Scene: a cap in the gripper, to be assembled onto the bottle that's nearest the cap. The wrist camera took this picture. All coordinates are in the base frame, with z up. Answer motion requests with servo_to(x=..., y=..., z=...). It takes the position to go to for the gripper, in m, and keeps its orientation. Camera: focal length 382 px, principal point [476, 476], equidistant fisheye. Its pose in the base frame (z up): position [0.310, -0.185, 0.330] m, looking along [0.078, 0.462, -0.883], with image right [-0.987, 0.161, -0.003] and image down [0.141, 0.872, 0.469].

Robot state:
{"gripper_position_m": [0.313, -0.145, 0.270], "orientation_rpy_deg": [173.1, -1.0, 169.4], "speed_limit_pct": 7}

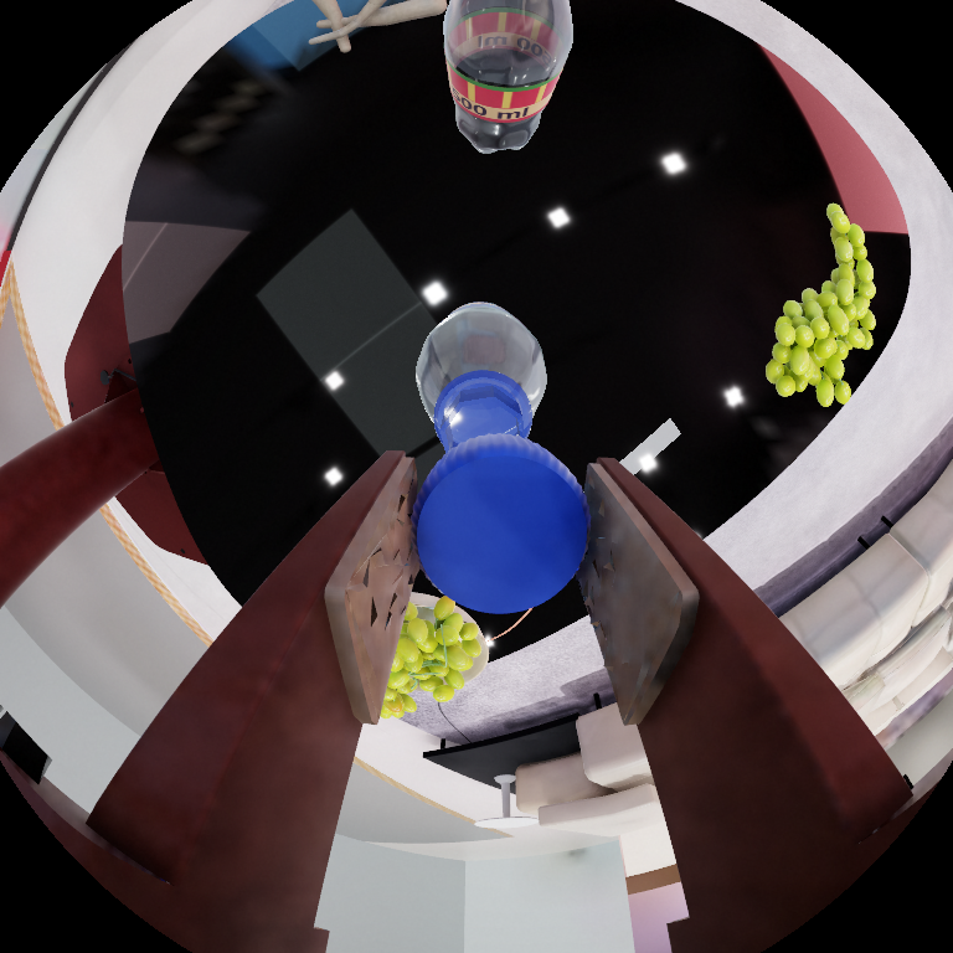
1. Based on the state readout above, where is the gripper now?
[0.313, -0.145, 0.270]

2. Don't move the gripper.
servo_to(x=0.313, y=-0.145, z=0.270)
